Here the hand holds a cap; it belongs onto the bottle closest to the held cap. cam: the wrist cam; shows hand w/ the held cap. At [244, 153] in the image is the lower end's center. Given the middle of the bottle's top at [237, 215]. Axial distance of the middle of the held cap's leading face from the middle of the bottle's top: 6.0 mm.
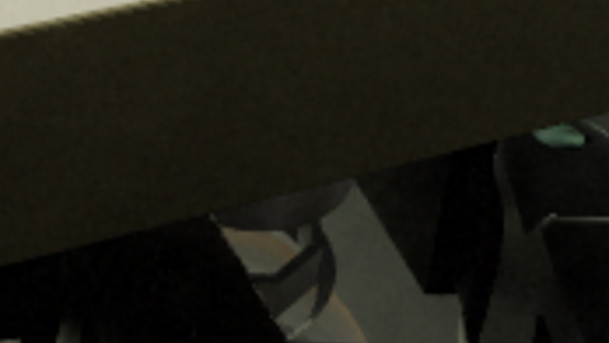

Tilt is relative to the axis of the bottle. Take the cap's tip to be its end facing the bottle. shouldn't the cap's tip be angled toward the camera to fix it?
no
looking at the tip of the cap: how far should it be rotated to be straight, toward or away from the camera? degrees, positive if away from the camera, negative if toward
+4°
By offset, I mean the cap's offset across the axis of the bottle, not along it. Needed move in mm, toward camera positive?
5.2 mm
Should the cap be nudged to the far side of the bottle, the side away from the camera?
No
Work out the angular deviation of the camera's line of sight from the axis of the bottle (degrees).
41
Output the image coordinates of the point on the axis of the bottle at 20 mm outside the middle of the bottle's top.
[255, 103]
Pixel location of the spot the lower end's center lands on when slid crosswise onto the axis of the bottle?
[242, 183]
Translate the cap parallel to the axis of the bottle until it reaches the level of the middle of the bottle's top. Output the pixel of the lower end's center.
[239, 184]
